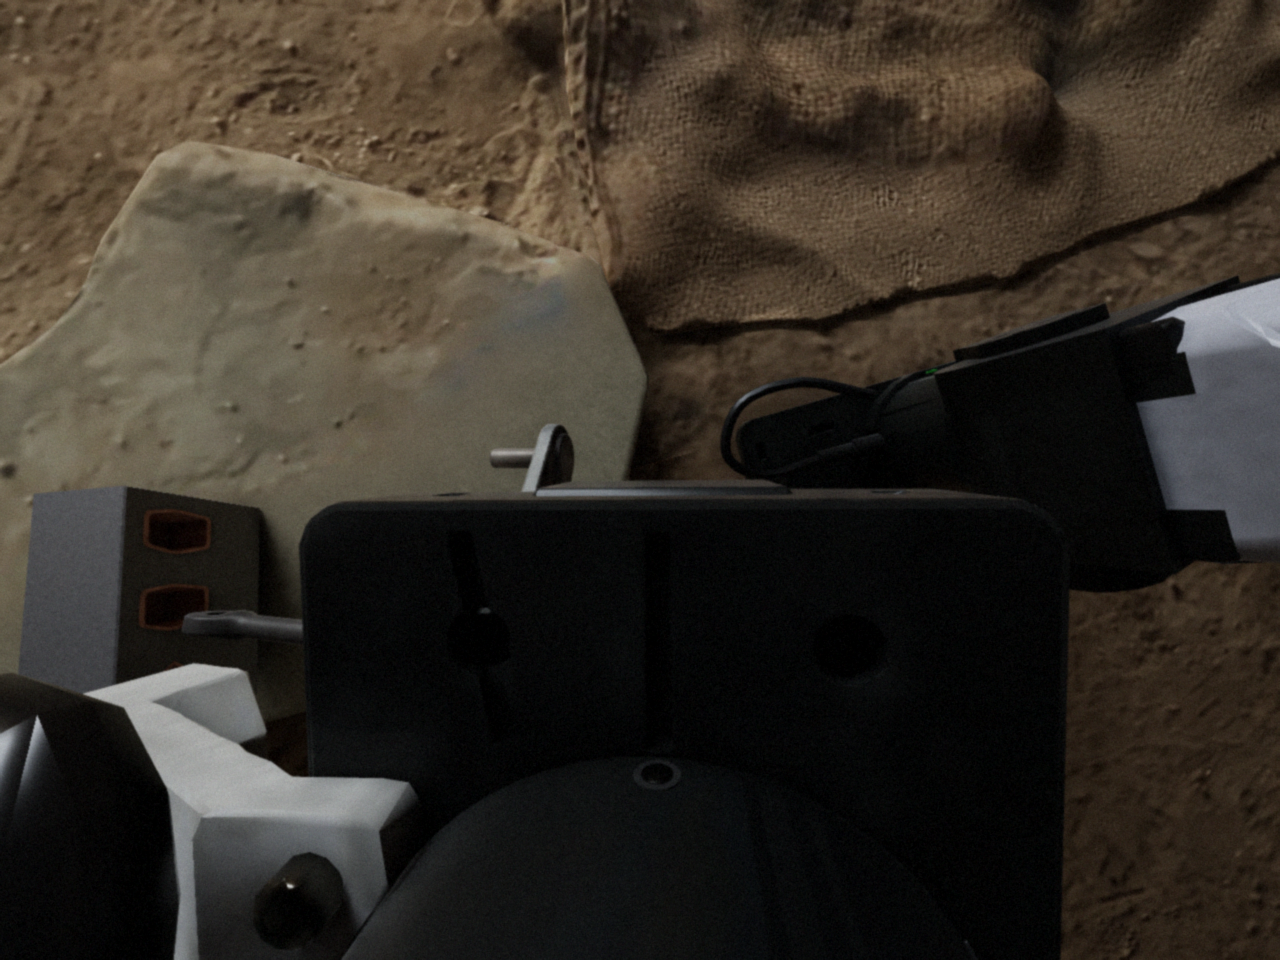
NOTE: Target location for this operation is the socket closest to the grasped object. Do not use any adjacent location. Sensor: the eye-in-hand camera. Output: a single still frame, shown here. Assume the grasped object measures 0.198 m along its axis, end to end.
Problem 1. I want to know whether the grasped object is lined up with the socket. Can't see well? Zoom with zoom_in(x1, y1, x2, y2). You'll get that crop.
zoom_in(80, 450, 360, 730)
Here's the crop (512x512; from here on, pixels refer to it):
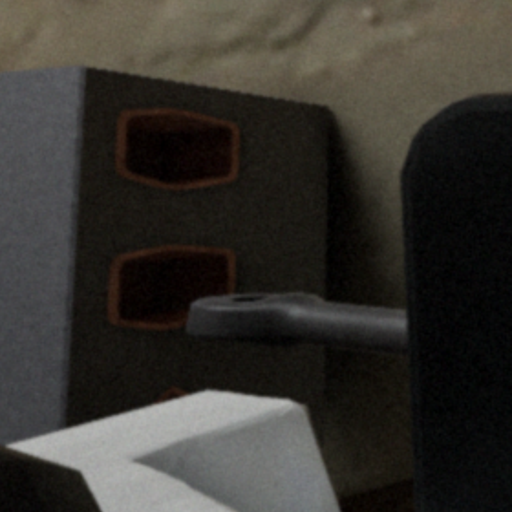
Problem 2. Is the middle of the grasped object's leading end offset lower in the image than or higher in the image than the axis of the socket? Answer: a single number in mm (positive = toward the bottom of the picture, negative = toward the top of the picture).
5.4
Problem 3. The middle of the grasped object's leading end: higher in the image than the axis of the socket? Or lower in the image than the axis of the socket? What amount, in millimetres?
5.4 mm lower
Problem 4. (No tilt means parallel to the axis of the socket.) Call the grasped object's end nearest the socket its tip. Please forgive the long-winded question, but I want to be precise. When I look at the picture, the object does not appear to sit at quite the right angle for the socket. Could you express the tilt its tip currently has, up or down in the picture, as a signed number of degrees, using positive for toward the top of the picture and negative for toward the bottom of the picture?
+8°
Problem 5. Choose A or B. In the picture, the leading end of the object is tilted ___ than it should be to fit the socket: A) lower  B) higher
B
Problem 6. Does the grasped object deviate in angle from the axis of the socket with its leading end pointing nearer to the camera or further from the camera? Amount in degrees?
13° further
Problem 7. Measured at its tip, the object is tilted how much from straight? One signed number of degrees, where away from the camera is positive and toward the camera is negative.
+13°
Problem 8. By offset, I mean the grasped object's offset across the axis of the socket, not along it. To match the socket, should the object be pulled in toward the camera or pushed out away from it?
Pushed out
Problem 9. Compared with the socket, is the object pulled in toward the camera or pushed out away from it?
Pulled in
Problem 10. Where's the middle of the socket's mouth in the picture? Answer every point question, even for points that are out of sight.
[176, 286]
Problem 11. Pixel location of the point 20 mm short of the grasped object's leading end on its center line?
[309, 318]
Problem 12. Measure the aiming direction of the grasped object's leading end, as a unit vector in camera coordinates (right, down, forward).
[-0.99, -0.01, 0.17]
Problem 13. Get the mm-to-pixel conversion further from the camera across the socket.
4.6
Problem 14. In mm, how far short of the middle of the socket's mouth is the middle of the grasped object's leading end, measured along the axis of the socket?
10.6 mm
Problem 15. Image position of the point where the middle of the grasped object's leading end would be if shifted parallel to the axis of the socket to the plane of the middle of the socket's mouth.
[150, 319]
